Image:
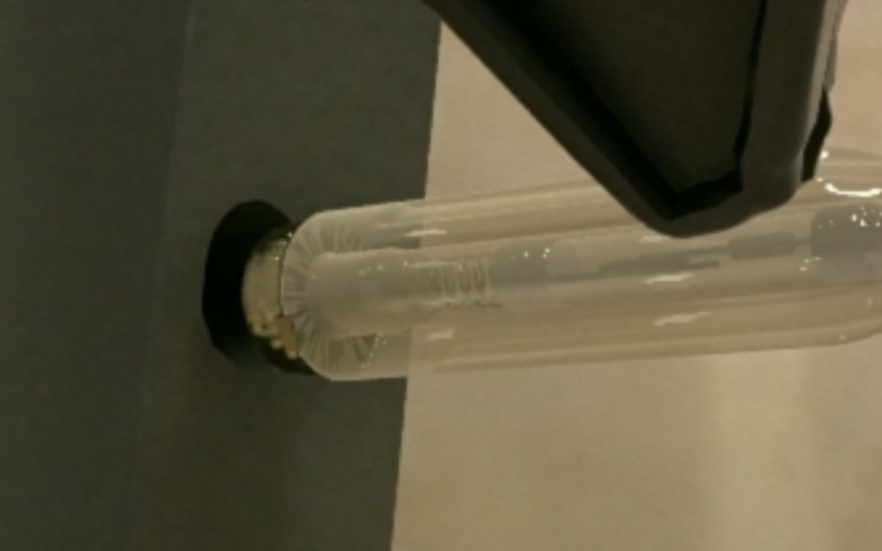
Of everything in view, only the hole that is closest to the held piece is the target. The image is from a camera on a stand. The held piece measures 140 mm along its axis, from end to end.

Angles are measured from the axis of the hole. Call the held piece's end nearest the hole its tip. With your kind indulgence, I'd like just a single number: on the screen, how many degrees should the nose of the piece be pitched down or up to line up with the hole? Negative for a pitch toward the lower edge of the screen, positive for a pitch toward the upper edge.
+1.9°
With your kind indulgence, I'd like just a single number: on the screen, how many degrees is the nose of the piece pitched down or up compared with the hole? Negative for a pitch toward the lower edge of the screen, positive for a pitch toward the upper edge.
-1.9°
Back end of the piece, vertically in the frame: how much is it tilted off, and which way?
1.9°, up
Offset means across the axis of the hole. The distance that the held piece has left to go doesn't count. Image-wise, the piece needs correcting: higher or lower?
Higher
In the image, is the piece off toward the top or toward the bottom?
Bottom
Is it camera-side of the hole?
Yes.
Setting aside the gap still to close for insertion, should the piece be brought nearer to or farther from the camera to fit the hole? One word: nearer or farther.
farther
